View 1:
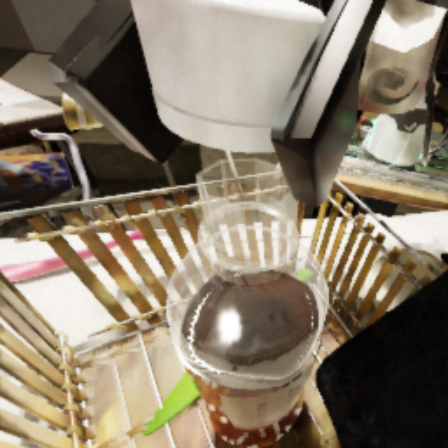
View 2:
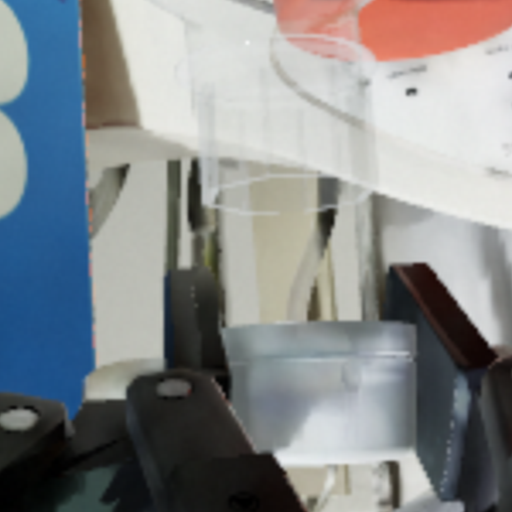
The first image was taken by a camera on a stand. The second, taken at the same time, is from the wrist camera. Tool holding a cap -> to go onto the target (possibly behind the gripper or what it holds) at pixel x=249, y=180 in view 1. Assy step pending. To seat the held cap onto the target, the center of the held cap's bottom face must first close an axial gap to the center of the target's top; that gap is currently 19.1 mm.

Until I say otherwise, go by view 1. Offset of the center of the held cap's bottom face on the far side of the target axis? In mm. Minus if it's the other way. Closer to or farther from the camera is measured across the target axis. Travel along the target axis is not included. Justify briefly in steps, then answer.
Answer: View 1: leading end at (245, 117), target at (249, 180)
View 2: leading end at (312, 329), target at (288, 195)
Let g be the gap along the axis, d the offset away from view 1's camera, and s the offset to the right in view 1
s ≈ -0.2 mm
In view 1 it looks 12.8 mm out along the axis: 0.86 g + 0.52 d = 12.8
In view 2 it looks 20.1 mm out along the axis: 0.98 g - 0.21 d - 0.08 s = 20.1
Solving: g = 19.0 mm, d = -6.9 mm
Answer: -6.9
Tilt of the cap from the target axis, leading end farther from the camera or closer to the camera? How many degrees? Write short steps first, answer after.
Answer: If it were straight, the cap would be seen about 70° from end-on
It's seen about 69° from end-on
Its rear end leans 70 - 69 = 1° closer to the camera, so its leading end points farther from the camera
Answer: Farther, 1 degree
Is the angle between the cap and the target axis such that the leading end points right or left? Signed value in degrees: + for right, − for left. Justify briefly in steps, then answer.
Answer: Leading end at (245, 117)
10 mm back along its center line: (240, 60)
If it were straight, that would be at (242, 60)
The difference has a component of 2.0 px left
At about 5.95 px/mm, that's 2.0 / 5.95 = 0.3 mm
Its rear end leans asin(0.3 / 10) = 2° that way, so its leading end points right
Answer: 2
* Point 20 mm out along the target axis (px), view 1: (245, 101)
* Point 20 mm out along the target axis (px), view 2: (296, 332)
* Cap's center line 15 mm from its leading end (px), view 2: (314, 430)
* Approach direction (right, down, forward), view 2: [-0.03, -0.98, 0.19]
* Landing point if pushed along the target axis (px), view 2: (304, 204)
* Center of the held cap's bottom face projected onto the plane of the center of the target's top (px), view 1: (249, 195)
